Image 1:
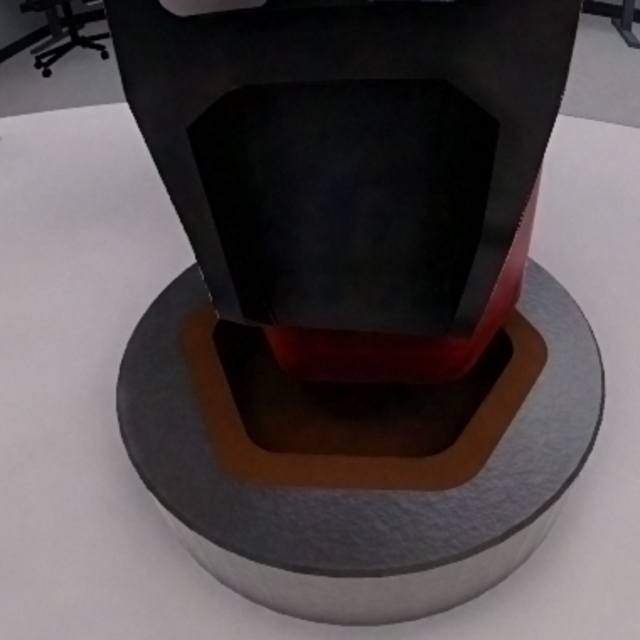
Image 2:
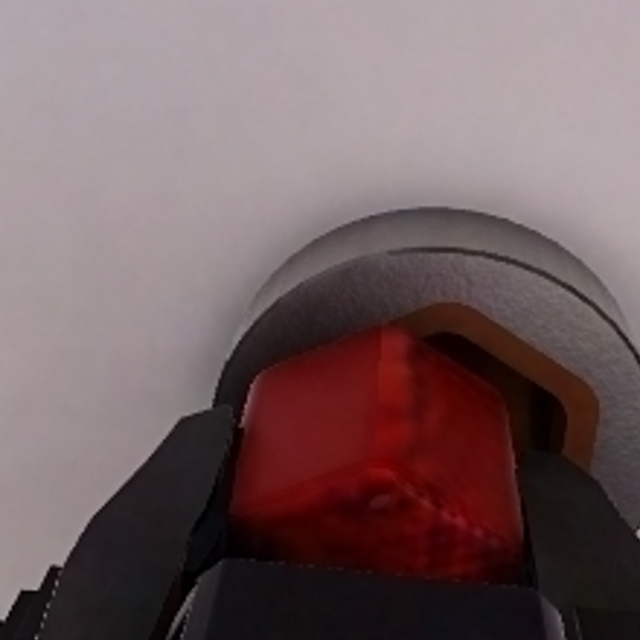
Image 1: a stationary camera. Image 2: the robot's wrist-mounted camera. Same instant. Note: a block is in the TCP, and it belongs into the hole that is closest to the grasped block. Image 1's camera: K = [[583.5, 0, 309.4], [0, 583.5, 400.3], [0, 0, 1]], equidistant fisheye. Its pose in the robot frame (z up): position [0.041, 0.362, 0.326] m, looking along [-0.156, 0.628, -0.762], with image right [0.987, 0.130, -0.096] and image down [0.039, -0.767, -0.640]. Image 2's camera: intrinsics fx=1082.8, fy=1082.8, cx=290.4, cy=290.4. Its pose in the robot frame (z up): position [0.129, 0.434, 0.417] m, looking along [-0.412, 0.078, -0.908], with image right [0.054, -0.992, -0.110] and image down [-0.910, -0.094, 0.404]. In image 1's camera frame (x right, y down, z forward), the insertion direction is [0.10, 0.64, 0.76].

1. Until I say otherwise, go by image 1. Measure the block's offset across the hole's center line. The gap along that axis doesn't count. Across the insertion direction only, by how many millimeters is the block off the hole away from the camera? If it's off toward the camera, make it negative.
+9.1 mm
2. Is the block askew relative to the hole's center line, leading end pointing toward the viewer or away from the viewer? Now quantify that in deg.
0.4° away
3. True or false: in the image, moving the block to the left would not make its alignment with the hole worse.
True
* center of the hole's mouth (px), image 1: [358, 338]
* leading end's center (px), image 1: [378, 291]
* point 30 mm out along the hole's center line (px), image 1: [346, 148]
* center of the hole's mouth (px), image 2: [430, 457]
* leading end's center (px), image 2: [373, 442]
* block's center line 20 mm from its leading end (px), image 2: [368, 516]
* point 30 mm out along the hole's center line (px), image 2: [432, 577]
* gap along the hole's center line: 1.2 mm
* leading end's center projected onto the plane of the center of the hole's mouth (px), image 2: [374, 438]
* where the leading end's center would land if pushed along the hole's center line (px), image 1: [378, 297]
